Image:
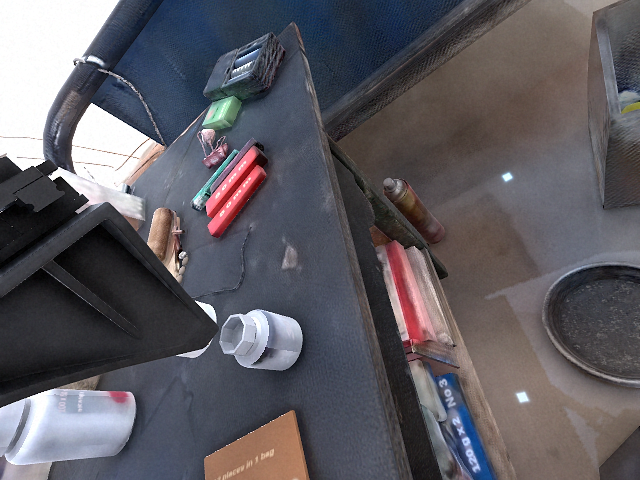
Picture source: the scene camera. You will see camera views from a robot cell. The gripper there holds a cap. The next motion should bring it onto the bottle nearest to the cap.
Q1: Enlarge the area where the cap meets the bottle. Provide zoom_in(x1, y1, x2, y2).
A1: zoom_in(170, 300, 270, 400)
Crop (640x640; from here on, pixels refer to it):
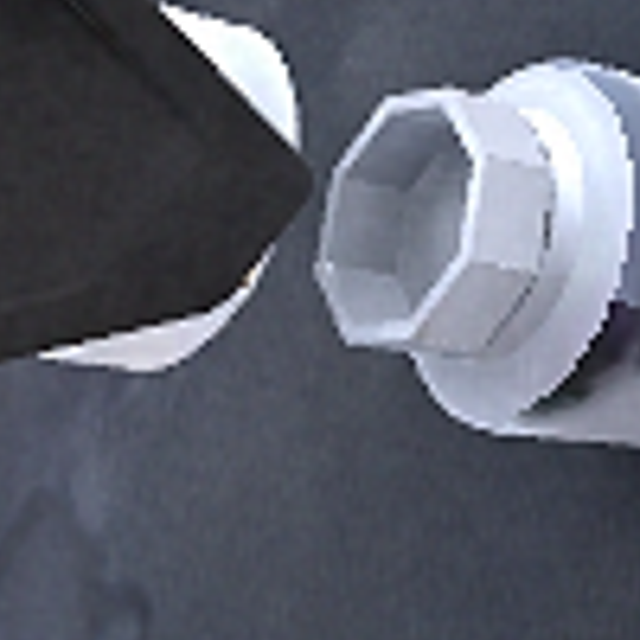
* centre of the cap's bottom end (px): (205, 196)
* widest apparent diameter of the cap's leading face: 352 px
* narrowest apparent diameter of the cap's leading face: 175 px
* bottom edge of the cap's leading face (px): (151, 369)
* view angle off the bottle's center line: 54°
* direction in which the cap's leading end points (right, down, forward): [0.61, 0.38, 0.69]
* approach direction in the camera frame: [0.61, 0.37, 0.70]
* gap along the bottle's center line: 13.3 mm
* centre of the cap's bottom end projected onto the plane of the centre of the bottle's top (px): (339, 222)
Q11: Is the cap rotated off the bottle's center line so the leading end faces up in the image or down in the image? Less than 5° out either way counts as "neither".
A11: neither
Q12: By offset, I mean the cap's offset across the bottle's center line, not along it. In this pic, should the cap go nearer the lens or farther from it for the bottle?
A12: Nearer
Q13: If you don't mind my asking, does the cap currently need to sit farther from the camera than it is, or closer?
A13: closer
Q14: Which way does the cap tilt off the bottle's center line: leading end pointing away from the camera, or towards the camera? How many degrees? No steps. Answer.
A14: 0°
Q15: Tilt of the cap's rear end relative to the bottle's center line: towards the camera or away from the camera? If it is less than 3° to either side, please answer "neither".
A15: neither
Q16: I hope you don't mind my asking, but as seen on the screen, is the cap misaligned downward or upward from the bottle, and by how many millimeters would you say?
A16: Downward, 1.7 mm
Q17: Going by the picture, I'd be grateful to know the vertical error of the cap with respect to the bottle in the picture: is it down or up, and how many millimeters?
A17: Down, 1.7 mm
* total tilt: 1°
